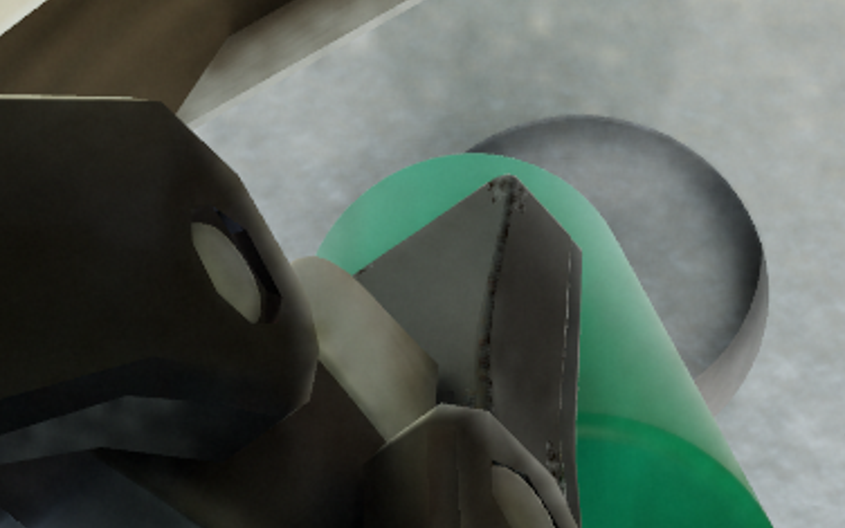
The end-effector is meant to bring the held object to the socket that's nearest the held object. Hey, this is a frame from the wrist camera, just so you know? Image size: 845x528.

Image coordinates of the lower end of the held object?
(466,312)

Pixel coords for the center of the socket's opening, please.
(580,295)

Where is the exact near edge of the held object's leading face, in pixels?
(483,150)

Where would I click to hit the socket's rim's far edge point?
(558,467)

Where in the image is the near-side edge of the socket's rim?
(604,116)

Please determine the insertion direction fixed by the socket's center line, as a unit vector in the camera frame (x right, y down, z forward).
[0.06, -0.23, 0.97]

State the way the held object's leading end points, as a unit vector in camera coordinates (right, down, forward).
[-0.10, -0.14, 0.98]

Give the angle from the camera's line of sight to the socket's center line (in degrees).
23 degrees

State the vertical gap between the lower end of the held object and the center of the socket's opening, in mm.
9.2 mm

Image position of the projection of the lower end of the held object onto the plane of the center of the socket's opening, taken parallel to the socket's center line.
(474,271)

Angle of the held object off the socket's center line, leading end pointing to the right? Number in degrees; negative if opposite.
-9

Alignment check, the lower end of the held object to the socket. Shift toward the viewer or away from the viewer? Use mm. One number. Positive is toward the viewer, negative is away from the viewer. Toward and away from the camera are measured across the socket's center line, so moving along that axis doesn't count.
-1.0

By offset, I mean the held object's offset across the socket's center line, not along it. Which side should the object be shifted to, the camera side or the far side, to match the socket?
The far side, 1.0 mm.

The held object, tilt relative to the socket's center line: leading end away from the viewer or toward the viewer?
away

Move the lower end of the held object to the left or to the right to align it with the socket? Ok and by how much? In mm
right, 9.8 mm

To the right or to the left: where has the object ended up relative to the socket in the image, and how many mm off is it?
To the left, 9.8 mm
